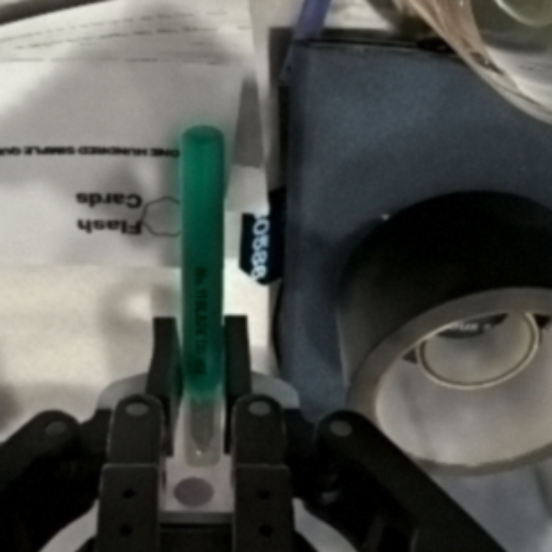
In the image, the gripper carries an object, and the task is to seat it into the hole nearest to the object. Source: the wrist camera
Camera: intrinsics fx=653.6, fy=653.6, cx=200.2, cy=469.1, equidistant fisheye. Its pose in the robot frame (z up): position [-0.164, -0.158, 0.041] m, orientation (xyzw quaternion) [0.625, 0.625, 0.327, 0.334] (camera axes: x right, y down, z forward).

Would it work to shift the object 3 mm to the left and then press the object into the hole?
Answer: Yes. It's already straight, so go ahead.
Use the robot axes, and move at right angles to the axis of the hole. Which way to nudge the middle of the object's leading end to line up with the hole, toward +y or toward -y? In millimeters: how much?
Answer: 3 mm -y
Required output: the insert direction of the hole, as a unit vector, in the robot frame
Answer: [1.00, 0.00, 0.00]
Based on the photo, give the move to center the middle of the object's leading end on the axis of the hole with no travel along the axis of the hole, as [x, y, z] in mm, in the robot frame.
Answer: [0.0, -3.5, 0.2]
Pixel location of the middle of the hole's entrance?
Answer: (193, 492)
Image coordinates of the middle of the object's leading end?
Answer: (202, 464)
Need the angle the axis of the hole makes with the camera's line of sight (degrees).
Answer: 32
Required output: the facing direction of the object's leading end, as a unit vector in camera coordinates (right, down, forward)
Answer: [0.00, 0.55, 0.84]
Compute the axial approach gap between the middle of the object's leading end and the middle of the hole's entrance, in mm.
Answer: 19
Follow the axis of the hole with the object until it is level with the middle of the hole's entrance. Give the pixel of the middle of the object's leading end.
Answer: (202, 491)
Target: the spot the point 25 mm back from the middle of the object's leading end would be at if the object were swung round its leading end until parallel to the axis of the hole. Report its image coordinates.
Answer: (202, 422)
